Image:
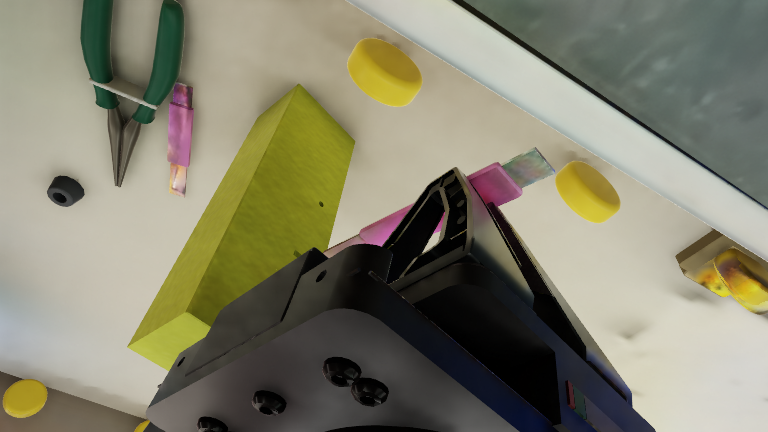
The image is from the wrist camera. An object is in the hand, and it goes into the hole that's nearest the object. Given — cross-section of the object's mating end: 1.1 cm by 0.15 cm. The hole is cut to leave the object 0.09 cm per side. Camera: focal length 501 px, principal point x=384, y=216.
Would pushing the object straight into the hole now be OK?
Not yet. Swing the object's back end 2° up in the image and 12° away from the camera, pivoting on its leading end. Turn it 3° counterclockwise, as seen from its back end. Move the object 6 mm up in the image and 2 mm toward the camera. Then push it straight in.

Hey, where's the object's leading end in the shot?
x=332, y=259

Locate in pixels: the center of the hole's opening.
x=304, y=260

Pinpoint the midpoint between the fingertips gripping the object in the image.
x=459, y=199

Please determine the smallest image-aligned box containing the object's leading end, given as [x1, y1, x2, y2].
[322, 250, 341, 268]

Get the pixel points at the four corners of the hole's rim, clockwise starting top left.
x=295, y=249, x=315, y=265, x=313, y=271, x=293, y=254

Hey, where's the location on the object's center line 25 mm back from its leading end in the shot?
x=369, y=242

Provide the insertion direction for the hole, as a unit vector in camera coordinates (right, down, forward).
[-0.76, 0.43, 0.48]

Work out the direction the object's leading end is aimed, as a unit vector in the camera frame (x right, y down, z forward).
[-0.68, 0.34, 0.65]

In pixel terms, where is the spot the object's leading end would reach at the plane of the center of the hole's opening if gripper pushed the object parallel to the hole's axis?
x=313, y=269
